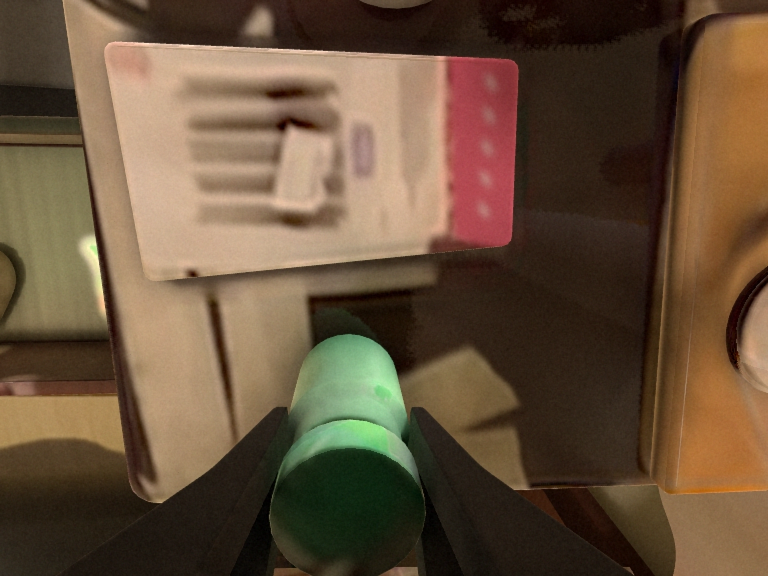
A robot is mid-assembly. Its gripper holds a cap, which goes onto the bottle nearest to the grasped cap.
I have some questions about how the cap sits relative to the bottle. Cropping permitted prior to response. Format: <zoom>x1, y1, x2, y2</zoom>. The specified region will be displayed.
<zoom>220, 336, 460, 576</zoom>
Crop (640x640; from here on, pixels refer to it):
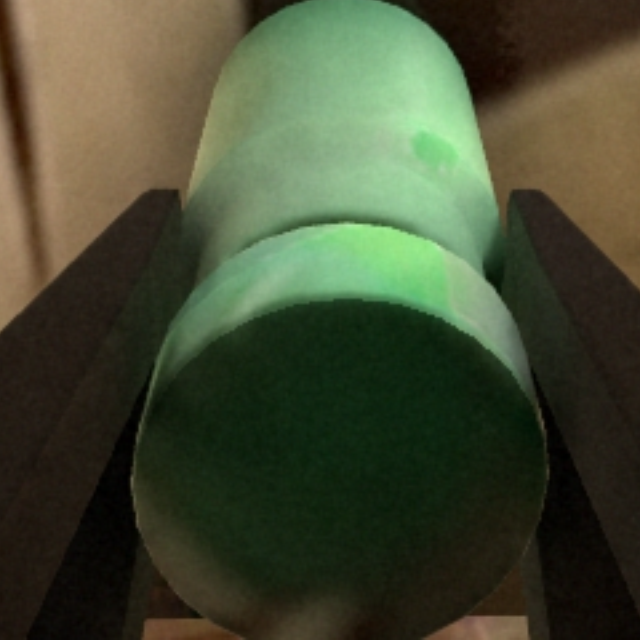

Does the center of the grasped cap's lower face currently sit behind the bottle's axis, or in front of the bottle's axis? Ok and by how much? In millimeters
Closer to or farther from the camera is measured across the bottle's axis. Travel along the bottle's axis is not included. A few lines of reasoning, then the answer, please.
Leading end at [342, 390], bottle at [340, 352]
Gap along the axis ≈ 1.9 mm
Pushed straight on, it lands at [342, 375]
Its miss has a component of 23.3 px away from the viewer
Scale that way ≈ 11.08 px/mm
Offset = 23.3 / 11.08 = 2.1 mm
So: 2.1 mm behind
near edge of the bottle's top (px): [340, 208]
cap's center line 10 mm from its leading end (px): [342, 477]
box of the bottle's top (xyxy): [183, 210, 494, 487]
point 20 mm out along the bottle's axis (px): [340, 537]
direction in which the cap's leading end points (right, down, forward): [-0.07, -0.22, 0.97]
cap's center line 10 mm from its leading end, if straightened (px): [342, 478]
